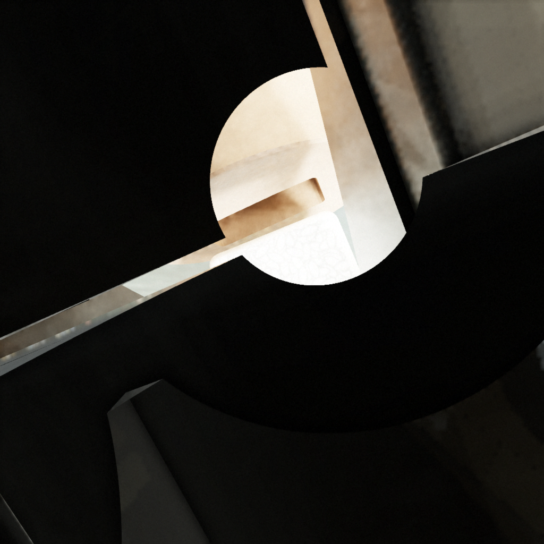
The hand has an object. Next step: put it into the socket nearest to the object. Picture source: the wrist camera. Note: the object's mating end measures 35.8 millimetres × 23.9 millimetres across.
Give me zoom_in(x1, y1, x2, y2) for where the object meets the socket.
zoom_in(170, 70, 430, 330)
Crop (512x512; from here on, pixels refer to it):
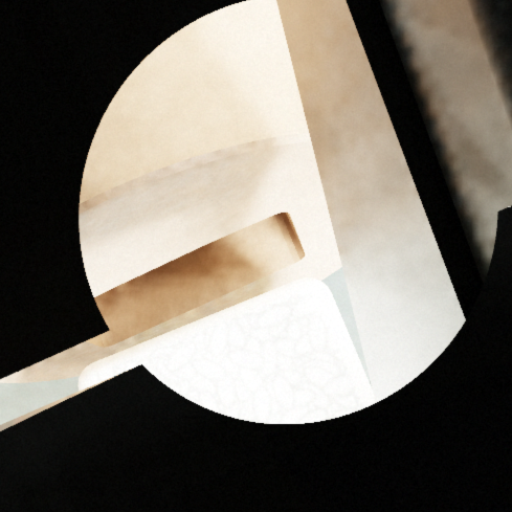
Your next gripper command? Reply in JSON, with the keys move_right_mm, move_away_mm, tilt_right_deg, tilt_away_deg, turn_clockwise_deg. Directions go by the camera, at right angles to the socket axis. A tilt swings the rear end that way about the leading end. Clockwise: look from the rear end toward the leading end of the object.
{"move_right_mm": -0.4, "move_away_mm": 0.2, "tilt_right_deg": 0, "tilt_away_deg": 0, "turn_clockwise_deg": -6}
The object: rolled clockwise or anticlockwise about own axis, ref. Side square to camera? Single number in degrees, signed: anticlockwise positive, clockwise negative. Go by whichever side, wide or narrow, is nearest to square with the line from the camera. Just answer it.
3
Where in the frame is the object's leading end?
[204, 335]
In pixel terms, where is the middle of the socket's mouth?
[182, 288]
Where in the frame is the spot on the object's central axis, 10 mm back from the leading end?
[228, 399]
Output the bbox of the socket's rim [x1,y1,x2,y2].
[37, 206, 306, 348]
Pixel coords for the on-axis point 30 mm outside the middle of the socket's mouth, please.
[257, 479]
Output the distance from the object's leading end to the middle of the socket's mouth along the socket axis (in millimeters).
8.0
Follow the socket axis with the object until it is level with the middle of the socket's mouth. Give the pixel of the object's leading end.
[184, 286]
